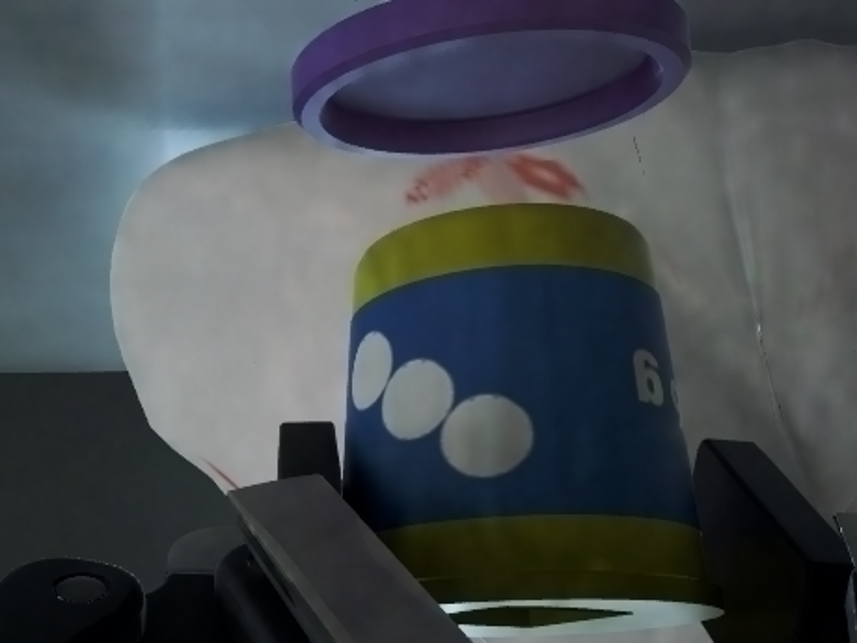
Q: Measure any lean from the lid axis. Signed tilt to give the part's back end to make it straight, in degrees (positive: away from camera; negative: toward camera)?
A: +10°
